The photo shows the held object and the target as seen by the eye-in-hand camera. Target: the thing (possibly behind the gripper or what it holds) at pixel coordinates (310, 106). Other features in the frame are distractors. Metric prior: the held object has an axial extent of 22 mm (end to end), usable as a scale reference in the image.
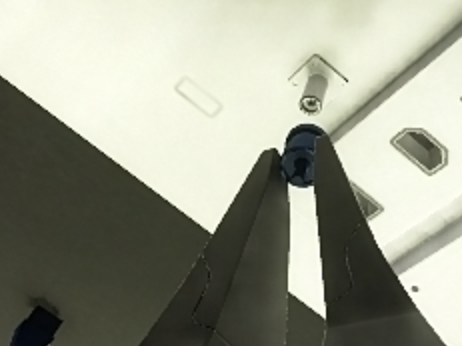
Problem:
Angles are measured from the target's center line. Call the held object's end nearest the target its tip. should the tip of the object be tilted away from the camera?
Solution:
no
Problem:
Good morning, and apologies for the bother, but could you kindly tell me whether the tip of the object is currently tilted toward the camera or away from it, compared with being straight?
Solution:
Away
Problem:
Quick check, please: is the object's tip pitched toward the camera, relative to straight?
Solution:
No
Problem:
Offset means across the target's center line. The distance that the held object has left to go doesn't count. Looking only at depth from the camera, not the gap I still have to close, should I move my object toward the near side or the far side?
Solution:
Toward the near side.
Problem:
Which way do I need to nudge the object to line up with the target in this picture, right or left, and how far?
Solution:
Left, 3 mm
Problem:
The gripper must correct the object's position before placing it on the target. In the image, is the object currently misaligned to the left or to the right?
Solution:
To the right
